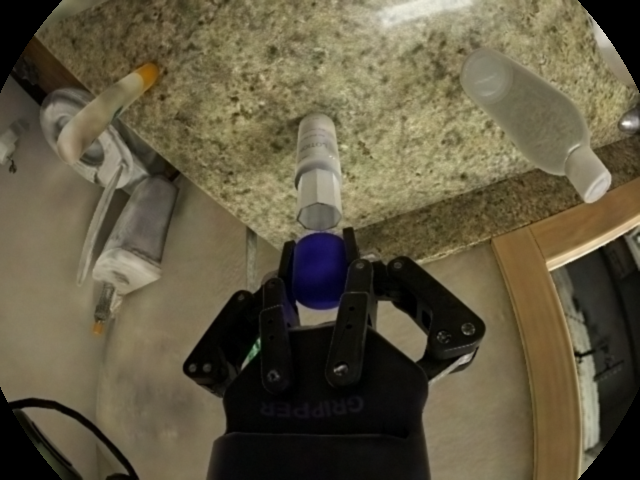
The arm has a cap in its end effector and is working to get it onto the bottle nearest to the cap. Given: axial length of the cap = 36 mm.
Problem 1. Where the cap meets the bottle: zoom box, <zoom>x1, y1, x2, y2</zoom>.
<zoom>240, 130, 420, 310</zoom>
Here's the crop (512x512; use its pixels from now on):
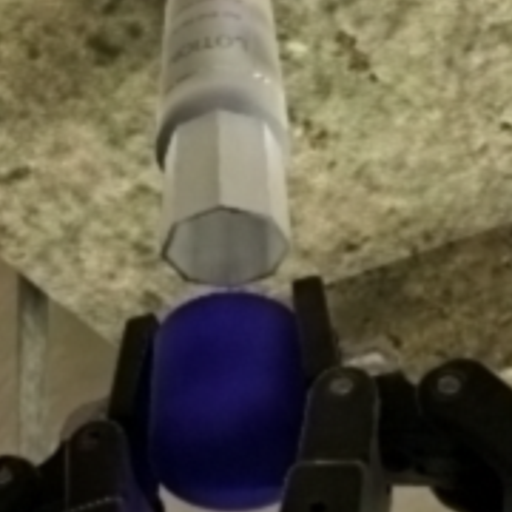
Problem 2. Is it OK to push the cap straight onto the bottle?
No. Swing the cap's back end 13.1° farther from the camera, pivoting on its leading end. Shift the cap 15.0 mm closer to the camera. Then push it straight on.
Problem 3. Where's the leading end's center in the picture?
(231, 349)
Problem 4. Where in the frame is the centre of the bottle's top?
(225, 250)
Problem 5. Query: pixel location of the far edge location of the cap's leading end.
(233, 399)
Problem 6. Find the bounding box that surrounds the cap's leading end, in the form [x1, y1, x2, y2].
[154, 291, 308, 399]
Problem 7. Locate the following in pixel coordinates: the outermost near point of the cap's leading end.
(229, 291)
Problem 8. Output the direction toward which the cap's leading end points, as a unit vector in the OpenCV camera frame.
[-0.02, -0.68, 0.73]
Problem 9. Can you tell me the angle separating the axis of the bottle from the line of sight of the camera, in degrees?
50.7
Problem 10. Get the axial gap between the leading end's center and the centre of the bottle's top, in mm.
17.5
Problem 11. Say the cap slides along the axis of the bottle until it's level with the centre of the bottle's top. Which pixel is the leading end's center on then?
(229, 289)
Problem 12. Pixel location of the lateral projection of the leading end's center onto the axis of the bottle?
(227, 313)
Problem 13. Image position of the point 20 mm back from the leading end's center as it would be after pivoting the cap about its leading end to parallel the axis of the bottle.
(234, 427)
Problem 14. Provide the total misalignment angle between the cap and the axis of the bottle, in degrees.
13.1
